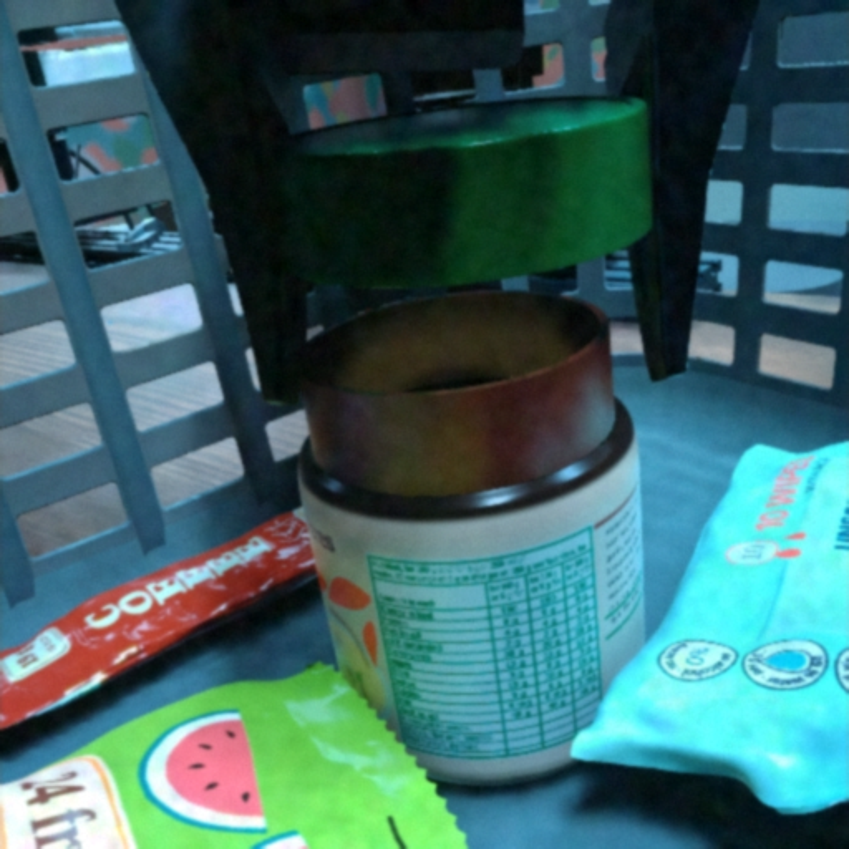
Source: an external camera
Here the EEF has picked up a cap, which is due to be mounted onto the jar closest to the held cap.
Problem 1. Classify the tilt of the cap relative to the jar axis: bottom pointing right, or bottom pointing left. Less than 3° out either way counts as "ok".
ok

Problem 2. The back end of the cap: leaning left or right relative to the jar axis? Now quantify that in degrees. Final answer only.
right, 0.9°

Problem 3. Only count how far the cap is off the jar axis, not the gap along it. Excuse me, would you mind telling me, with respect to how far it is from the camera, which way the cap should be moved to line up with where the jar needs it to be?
Nearer the camera

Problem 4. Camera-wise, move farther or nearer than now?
Nearer

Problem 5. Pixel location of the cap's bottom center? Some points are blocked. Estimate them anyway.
(464, 237)

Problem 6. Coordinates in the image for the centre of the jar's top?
(450, 335)

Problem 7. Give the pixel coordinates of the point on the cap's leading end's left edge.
(283, 258)

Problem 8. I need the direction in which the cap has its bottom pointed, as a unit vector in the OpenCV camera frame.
[0.12, 0.91, 0.39]

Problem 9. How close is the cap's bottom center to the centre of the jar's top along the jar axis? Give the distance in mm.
17.5 mm

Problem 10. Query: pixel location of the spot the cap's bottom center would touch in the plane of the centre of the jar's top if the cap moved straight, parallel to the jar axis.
(474, 328)

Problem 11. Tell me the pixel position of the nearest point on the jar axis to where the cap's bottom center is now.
(438, 244)
